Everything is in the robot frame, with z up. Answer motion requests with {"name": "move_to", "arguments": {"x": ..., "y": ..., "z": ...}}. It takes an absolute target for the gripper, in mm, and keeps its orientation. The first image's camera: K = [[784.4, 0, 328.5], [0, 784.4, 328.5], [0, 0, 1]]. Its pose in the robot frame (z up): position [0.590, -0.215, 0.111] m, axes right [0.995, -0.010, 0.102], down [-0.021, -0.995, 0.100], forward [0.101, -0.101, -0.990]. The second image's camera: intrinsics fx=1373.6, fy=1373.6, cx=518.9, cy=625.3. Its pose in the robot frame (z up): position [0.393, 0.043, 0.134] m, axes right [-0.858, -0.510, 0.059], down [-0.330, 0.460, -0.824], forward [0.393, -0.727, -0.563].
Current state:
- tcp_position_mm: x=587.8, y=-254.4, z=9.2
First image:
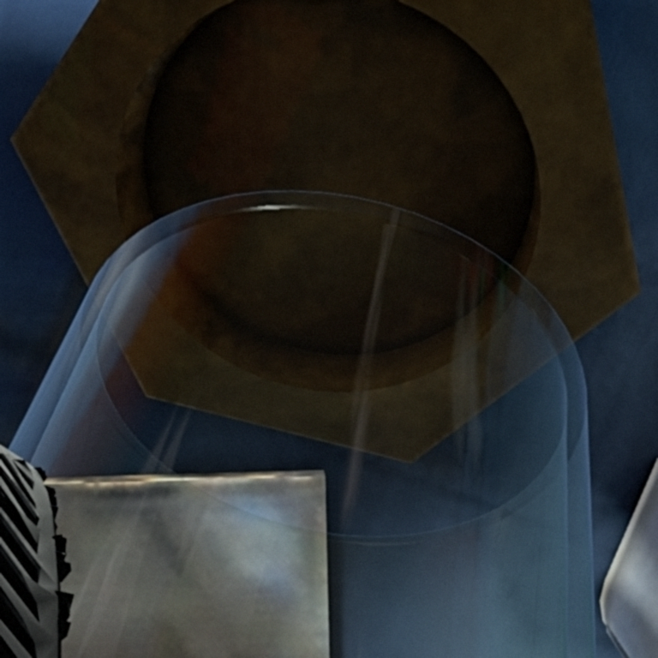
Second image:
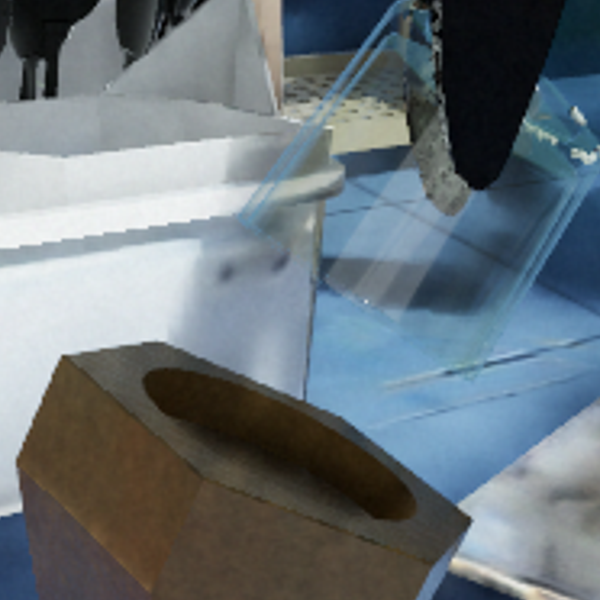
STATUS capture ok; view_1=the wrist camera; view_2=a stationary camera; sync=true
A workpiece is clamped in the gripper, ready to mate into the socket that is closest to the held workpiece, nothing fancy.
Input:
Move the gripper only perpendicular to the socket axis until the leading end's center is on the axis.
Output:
{"name": "move_to", "arguments": {"x": 580.7, "y": -242.0, "z": 13.0}}

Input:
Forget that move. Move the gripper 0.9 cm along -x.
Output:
{"name": "move_to", "arguments": {"x": 578.8, "y": -254.4, "z": 9.2}}
